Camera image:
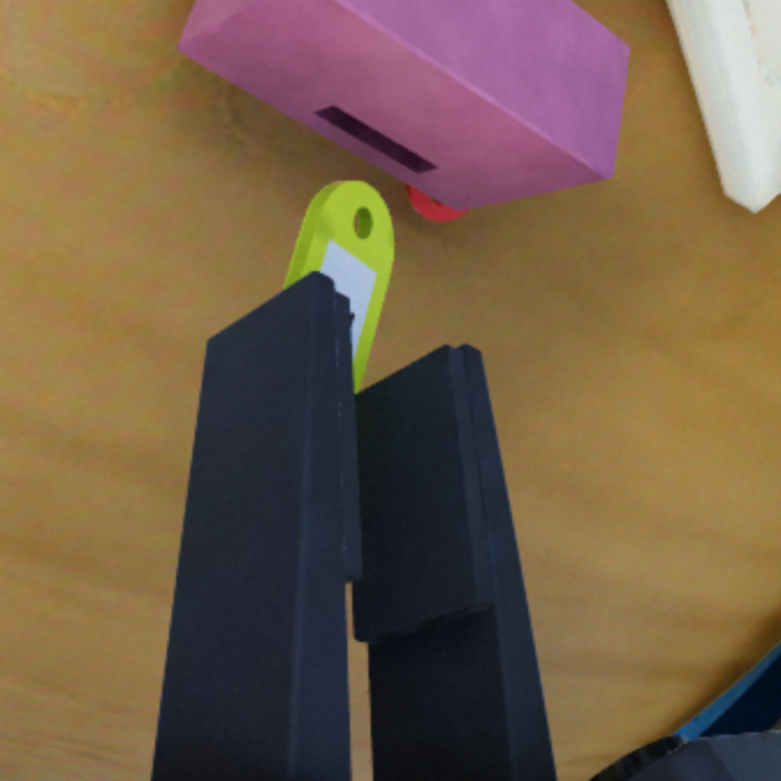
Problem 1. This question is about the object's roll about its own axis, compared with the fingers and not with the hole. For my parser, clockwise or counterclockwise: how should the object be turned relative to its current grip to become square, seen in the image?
counterclockwise
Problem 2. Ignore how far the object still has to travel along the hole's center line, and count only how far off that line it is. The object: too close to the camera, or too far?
Too close
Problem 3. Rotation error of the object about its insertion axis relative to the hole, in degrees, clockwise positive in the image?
+17
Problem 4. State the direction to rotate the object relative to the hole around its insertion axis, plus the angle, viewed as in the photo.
counterclockwise, 17°
